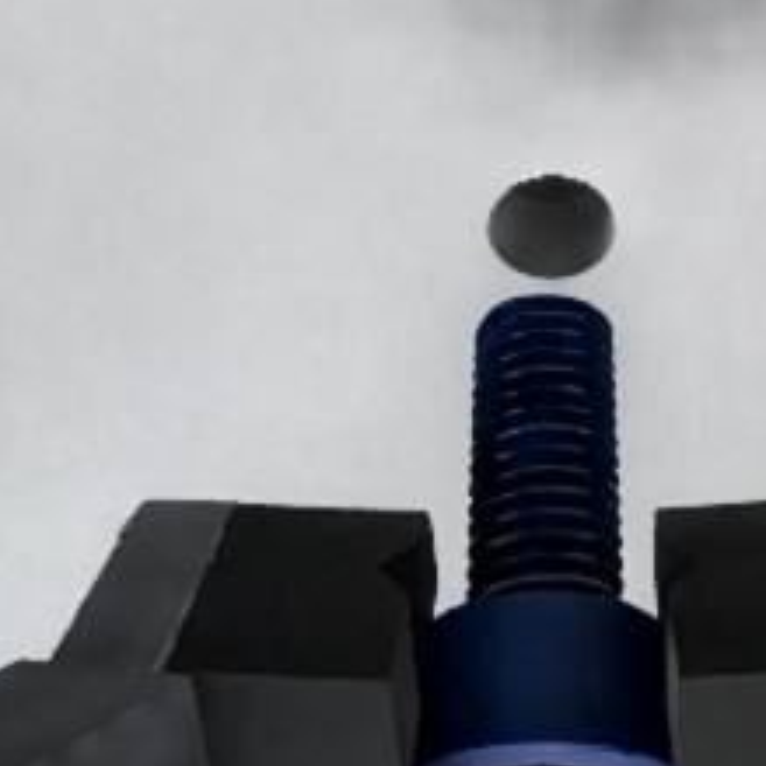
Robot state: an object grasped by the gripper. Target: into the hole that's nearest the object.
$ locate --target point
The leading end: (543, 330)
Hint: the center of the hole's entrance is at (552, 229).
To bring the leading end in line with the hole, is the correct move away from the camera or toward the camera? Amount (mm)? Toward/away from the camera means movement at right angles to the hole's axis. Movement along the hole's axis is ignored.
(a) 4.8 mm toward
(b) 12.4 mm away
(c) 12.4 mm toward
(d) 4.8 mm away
d
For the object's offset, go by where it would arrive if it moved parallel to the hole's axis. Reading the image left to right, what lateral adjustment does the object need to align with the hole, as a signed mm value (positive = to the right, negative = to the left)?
+0.7 mm
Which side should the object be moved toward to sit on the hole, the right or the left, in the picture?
right
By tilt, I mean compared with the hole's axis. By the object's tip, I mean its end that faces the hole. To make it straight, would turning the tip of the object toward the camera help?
No
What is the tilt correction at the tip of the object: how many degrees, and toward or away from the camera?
11° away from the camera
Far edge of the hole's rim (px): (552, 278)
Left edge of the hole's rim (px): (488, 230)
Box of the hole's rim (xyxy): [489, 178, 614, 277]
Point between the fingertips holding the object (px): (548, 602)
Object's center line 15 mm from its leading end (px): (545, 553)
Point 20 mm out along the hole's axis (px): (557, 431)
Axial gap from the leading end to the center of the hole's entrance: 16.3 mm
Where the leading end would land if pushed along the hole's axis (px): (541, 173)
